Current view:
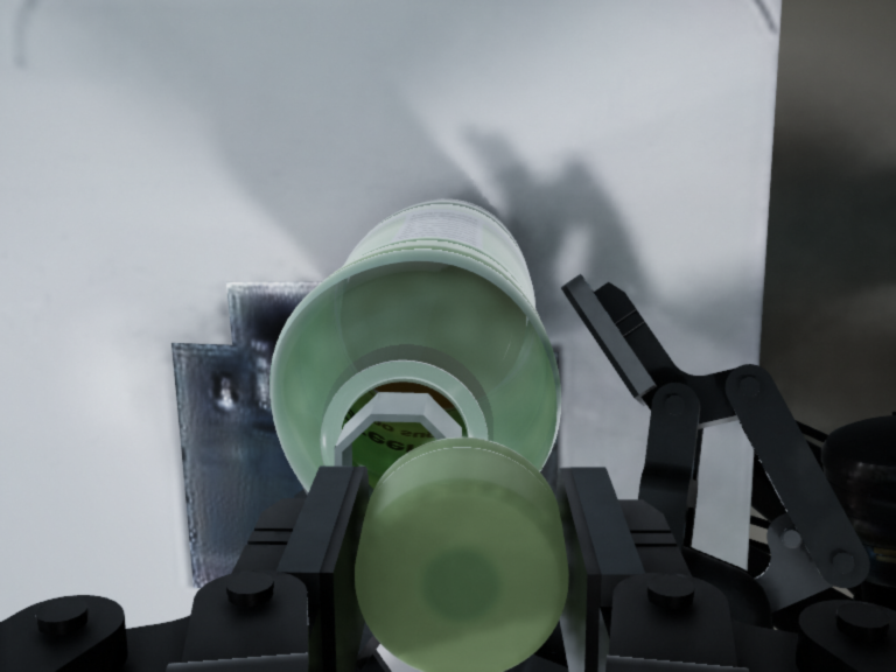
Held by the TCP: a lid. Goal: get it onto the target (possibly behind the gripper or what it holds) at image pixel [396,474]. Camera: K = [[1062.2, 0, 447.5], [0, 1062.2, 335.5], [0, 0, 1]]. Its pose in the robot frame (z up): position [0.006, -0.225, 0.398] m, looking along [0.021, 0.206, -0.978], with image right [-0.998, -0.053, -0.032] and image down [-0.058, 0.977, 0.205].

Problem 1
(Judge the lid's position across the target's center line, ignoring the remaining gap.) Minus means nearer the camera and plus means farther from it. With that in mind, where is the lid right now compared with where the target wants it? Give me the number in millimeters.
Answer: -4.0 mm
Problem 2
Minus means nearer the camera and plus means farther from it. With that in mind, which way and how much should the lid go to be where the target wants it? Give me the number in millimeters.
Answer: +4.0 mm
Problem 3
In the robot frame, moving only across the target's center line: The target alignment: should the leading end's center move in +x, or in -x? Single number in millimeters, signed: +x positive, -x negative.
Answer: 12.1
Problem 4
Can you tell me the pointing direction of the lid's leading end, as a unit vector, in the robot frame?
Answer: [0.01, -0.01, -1.00]
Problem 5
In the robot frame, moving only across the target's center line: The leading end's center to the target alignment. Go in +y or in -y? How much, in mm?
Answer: 2.9 mm +y
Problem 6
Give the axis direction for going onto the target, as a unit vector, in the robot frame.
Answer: [0.00, 0.00, -1.00]
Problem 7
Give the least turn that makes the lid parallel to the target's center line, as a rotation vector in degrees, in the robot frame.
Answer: [1, 0, 0]
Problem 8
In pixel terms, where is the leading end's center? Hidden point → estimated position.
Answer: (462,531)
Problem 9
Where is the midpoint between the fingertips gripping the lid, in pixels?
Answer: (462,546)
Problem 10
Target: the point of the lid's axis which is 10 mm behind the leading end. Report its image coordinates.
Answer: (461,559)
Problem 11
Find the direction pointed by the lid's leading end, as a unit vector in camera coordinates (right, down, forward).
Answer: [0.03, -0.22, 0.98]
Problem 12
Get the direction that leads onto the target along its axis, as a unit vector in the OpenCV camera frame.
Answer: [0.03, -0.20, 0.98]
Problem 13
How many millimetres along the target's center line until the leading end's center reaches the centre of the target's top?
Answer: 31.2 mm
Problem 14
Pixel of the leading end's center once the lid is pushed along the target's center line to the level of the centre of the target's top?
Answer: (466,463)
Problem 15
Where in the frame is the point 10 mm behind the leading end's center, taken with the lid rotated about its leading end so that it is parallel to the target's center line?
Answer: (461,558)
